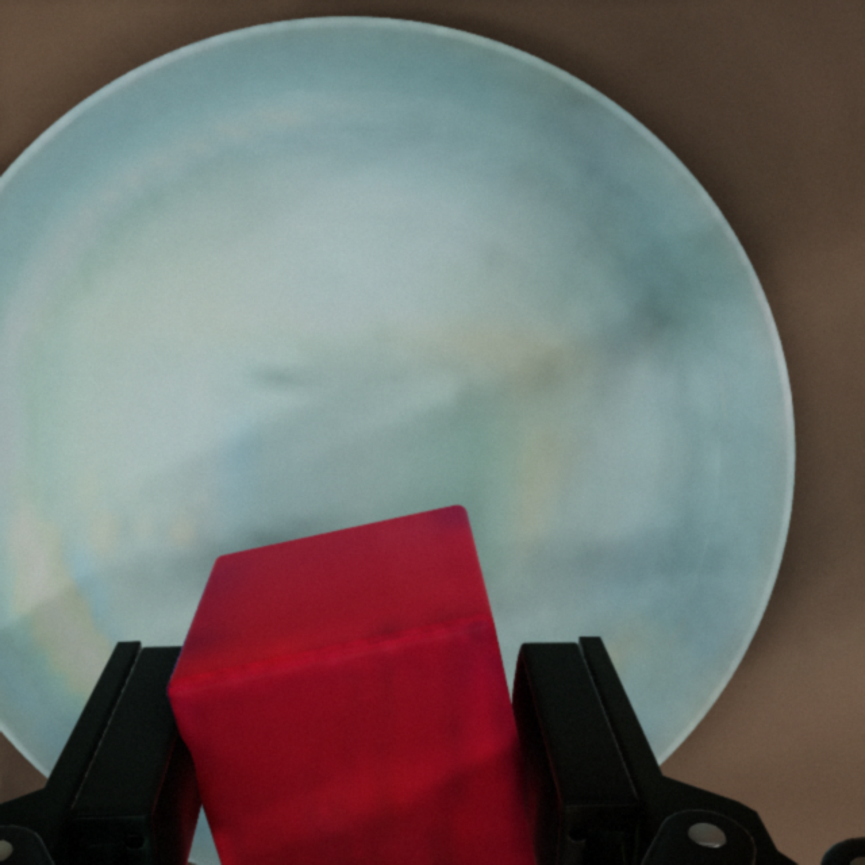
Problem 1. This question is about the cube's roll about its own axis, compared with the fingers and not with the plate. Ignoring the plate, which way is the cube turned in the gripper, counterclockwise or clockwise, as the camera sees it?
It's turned counterclockwise in the gripper.
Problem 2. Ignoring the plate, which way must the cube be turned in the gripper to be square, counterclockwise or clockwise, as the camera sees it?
It must be turned clockwise in the gripper.
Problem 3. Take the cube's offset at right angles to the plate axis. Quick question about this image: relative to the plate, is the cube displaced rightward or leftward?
It's displaced rightward.
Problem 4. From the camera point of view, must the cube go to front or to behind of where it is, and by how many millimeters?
To front, 28 mm
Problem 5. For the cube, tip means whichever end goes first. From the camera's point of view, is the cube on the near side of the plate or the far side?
The far side.
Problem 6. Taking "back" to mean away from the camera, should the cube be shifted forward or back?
forward
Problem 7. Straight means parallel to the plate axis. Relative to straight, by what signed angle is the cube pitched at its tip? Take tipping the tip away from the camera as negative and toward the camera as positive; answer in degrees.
+5.1°
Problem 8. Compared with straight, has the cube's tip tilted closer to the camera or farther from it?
Closer to the camera.
